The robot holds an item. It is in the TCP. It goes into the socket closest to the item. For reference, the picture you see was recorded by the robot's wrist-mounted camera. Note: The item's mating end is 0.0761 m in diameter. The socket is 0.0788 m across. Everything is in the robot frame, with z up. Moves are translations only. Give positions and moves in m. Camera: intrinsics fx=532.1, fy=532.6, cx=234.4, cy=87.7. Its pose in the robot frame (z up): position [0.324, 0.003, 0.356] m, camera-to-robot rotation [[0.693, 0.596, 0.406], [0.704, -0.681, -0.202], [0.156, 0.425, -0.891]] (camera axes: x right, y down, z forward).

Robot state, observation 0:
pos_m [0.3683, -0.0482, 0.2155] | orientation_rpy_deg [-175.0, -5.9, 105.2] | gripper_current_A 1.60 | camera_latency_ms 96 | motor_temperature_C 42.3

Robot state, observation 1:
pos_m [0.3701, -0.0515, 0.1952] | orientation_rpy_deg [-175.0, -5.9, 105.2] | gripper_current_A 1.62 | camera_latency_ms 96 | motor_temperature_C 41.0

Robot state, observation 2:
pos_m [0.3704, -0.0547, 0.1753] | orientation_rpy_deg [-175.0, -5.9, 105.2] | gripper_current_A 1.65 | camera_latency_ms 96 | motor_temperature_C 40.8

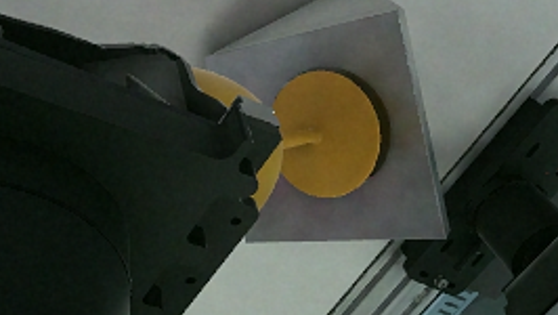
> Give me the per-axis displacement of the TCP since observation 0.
[0.0021, -0.0065, -0.0402]
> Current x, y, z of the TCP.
[0.3704, -0.0547, 0.1753]
